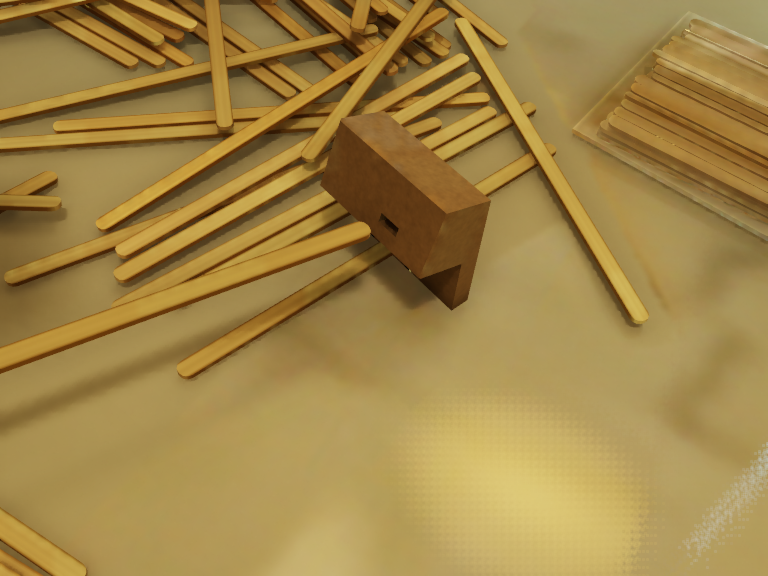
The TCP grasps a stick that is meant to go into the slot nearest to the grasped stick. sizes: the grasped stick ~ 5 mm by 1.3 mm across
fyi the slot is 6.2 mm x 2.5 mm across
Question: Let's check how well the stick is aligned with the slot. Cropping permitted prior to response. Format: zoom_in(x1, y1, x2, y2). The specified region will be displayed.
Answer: zoom_in(240, 130, 430, 320)
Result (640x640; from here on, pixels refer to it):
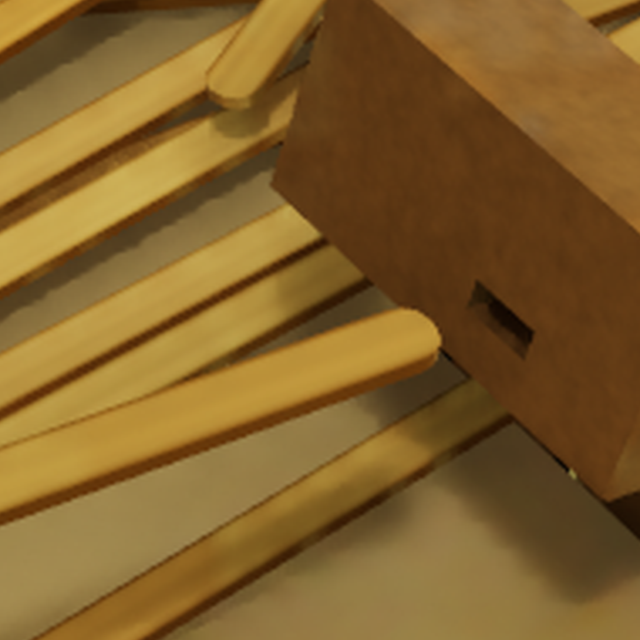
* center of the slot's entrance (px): (500,319)
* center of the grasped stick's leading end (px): (432,330)
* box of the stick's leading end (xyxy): [414, 302, 451, 360]
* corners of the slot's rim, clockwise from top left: (477,279), (534,332), (523,360), (466,307)
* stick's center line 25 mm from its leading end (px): (101,449)
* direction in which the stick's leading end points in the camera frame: [0.84, -0.33, 0.42]
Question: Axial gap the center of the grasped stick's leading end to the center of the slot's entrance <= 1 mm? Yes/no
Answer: no
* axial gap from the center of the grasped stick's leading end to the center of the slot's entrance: 7.1 mm
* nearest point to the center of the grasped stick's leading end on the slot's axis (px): (426,341)
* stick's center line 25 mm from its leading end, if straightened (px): (142,415)
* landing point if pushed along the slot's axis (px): (506,309)
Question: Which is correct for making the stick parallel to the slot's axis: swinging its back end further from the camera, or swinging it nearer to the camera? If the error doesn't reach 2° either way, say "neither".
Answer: nearer
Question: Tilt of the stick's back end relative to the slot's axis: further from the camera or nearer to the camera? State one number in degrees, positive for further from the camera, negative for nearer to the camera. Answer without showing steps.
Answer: 16
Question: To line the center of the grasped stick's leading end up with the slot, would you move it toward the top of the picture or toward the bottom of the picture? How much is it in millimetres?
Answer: down, 0.6 mm
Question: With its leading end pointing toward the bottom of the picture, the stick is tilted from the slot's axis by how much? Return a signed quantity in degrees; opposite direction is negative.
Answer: -3
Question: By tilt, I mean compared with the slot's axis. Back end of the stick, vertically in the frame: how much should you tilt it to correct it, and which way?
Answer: 3°, up
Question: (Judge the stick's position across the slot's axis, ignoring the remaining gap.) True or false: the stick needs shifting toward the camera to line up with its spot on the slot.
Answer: False
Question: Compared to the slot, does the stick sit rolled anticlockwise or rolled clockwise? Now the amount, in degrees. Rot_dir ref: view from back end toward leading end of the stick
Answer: clockwise, 2°
